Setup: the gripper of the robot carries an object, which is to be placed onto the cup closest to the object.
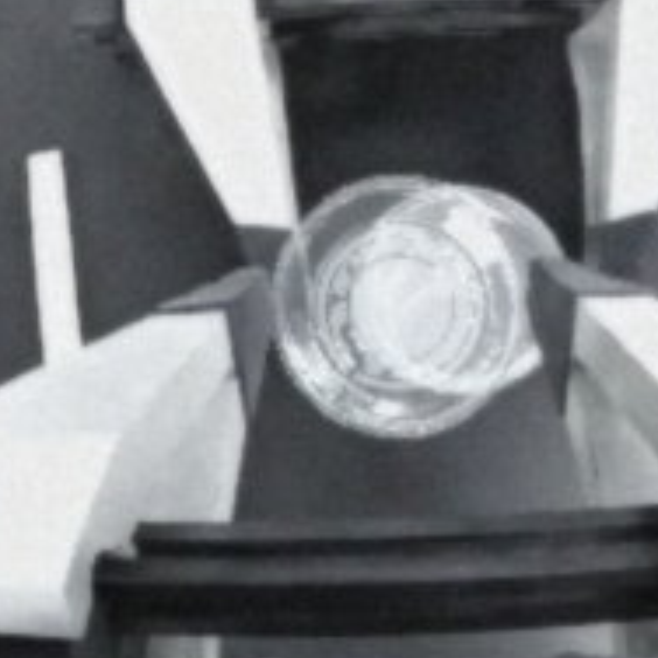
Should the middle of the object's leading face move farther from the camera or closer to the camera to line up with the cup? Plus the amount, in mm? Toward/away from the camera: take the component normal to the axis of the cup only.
Farther, 10.0 mm
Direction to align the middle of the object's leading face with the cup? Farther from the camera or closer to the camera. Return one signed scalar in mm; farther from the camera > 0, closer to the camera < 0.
10.0
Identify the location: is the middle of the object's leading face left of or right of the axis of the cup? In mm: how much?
Left, 11.5 mm
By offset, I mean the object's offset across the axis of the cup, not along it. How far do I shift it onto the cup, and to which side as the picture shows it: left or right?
11.5 mm to the right
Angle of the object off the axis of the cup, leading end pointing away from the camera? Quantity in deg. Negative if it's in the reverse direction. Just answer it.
20.8
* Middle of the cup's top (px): [461, 284]
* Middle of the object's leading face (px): [399, 306]
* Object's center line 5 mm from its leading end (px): [399, 308]
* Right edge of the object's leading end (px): [530, 317]
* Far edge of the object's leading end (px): [412, 175]
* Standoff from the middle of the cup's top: 13.3 mm
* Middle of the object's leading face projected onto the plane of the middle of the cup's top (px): [400, 327]
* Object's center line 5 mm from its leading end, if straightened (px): [399, 298]
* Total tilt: 20.9°
